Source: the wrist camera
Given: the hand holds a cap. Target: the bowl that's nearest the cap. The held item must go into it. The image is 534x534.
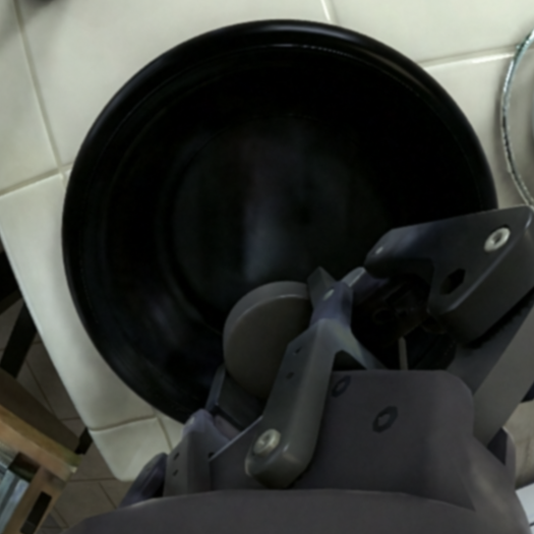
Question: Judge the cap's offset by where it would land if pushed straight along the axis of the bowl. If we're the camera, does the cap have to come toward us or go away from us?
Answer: toward us
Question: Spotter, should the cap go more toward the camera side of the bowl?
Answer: Yes
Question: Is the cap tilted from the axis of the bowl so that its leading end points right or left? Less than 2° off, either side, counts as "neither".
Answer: Left
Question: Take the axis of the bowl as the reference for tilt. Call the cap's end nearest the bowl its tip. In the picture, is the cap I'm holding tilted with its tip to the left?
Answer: Yes
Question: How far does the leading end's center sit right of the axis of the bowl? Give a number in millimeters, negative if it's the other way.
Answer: -4.5
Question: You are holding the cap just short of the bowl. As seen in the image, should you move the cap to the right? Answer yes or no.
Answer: Yes
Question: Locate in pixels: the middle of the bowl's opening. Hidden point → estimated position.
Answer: (288, 266)
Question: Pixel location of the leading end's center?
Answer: (283, 336)
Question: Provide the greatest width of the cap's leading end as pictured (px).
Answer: 119 px
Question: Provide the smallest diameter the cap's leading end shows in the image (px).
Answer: 102 px
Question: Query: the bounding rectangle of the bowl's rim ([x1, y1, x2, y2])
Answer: [90, 55, 479, 430]
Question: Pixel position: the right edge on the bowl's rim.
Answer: (480, 245)
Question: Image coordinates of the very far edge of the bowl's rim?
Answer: (302, 429)
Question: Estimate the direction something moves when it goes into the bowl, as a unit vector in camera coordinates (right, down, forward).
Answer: [0.05, -0.26, 0.97]
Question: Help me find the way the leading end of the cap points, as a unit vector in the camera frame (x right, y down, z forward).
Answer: [-0.06, -0.27, 0.96]
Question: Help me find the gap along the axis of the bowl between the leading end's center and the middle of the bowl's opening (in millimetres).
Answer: 6.8 mm
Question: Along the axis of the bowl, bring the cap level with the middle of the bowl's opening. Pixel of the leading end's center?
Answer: (282, 328)
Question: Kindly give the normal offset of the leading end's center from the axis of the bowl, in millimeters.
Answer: 25.5 mm
